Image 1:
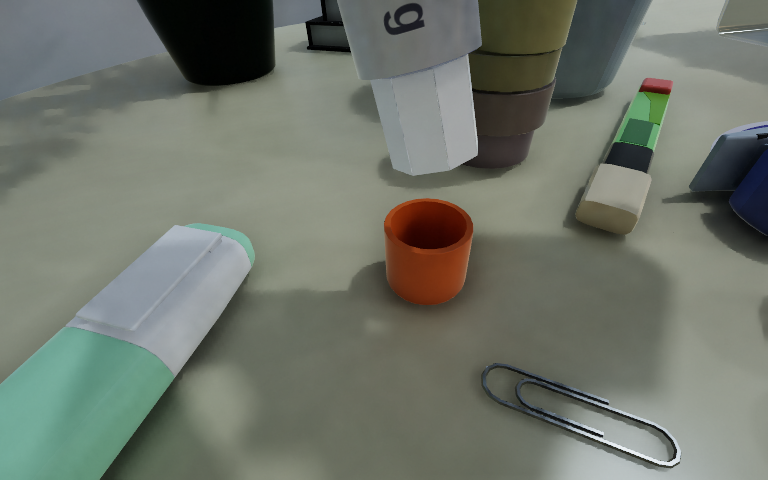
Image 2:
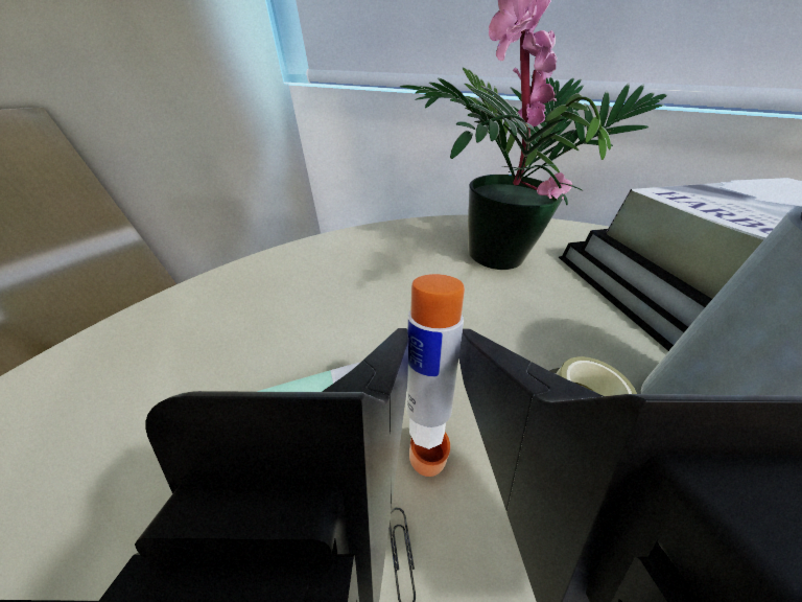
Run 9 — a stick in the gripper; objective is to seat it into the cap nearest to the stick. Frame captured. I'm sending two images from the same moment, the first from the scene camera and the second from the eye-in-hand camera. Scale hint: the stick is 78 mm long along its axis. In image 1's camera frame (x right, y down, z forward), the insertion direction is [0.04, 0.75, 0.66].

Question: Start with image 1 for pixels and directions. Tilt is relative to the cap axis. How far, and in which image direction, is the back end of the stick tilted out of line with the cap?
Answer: 13° to the left
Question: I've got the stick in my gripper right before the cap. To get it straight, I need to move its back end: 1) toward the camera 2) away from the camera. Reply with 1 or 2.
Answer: 1
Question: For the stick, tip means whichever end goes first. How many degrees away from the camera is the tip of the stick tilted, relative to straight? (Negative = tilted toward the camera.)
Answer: -6°
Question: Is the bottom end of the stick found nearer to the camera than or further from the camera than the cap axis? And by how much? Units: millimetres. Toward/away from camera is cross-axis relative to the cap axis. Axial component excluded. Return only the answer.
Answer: 4.6 mm nearer
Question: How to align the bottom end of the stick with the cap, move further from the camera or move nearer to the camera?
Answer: further
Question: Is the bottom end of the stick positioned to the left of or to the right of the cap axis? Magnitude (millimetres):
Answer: 0.6 mm right
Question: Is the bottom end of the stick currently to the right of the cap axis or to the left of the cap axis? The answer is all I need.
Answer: right
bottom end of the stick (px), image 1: [435, 155]
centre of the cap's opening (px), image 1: [428, 223]
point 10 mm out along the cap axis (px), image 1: [430, 188]
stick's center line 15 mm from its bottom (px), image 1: [420, 71]
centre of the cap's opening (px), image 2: [430, 443]
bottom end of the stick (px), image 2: [427, 432]
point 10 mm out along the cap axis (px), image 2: [432, 435]
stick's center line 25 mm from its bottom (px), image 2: [429, 394]
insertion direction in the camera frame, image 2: [-0.02, 0.75, 0.67]
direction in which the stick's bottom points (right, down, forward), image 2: [0.00, 0.89, 0.46]
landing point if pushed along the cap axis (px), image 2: [423, 448]
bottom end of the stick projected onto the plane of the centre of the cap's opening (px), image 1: [430, 236]
